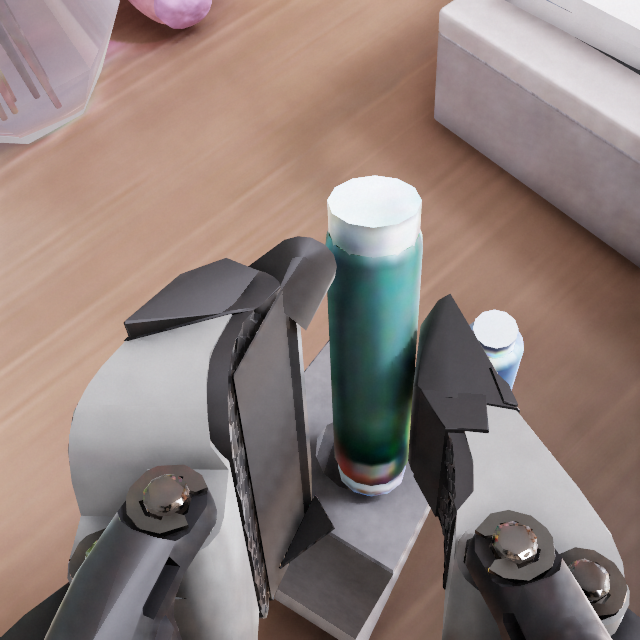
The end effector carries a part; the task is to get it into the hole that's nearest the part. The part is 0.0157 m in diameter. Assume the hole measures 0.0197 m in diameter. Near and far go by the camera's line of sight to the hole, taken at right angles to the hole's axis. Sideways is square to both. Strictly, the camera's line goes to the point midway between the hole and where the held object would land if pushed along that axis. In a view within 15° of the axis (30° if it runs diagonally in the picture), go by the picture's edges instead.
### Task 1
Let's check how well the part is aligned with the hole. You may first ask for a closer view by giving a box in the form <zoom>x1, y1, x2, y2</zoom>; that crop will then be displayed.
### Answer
<zoom>230, 290, 560, 620</zoom>
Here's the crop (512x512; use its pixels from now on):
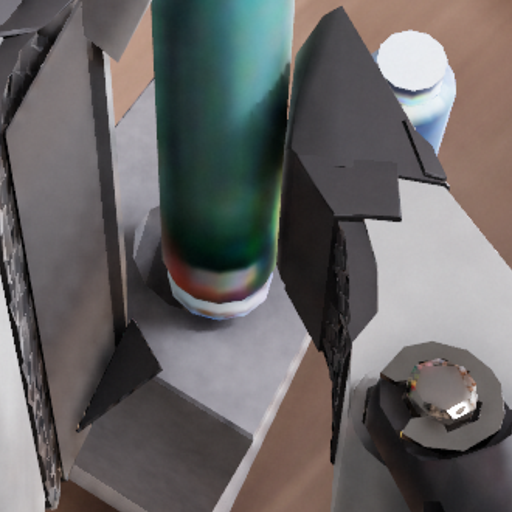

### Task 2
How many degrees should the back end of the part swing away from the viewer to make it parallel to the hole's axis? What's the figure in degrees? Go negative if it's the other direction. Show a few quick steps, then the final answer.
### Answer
If it were straight, the part would be seen about 34° from end-on
It's seen about 36° from end-on
Its back end leans 36 - 34 = 2° away from the viewer, so its leading end points toward the viewer
Answer: -2

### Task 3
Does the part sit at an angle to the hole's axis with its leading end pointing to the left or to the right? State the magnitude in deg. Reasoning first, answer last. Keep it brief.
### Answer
Leading end at [219, 276]
30 mm back along its center line: [221, 124]
If it were straight, that would be at [274, 145]
The difference has a component of 57.6 px to the left
At about 8.45 px/mm, that's 57.6 / 8.45 = 6.8 mm
Its back end leans asin(6.8 / 30) = 13° that way, so its leading end points to the right
Answer: right, 13 degrees

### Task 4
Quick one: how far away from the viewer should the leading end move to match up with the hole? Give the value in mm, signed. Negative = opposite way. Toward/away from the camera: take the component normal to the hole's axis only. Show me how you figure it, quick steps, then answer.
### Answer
Leading end at [219, 276], hole at [200, 253]
Gap along the axis ≈ 3.2 mm
Pushed straight in, it lands at [214, 287]
Its miss has a component of 25.6 px toward the viewer
Scale that way ≈ 5.98 px/mm
Offset = 25.6 / 5.98 = 4.3 mm
Answer: +4.3

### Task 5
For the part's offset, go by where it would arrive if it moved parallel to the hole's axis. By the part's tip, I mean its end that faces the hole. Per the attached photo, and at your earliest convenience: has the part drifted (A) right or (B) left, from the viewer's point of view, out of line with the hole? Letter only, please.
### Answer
A

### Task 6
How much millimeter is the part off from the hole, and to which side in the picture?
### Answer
3.6 mm to the right
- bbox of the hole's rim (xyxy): [133, 197, 266, 315]
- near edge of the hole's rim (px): [177, 309]
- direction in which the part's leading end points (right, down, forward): [0.04, 0.74, 0.67]
